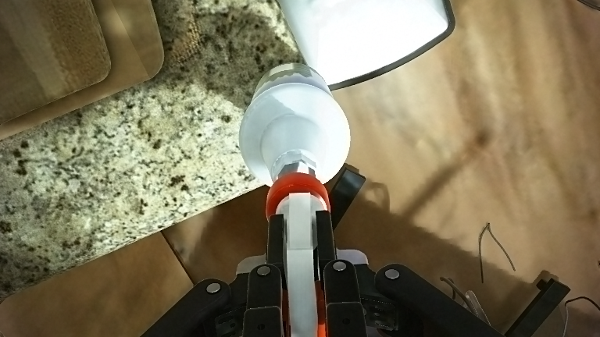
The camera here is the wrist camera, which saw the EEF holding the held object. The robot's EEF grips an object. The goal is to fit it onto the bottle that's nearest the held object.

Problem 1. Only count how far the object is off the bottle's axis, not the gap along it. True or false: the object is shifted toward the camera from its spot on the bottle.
False
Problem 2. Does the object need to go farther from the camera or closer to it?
Closer to the camera, by 2.2 mm.
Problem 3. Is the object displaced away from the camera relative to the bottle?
Yes
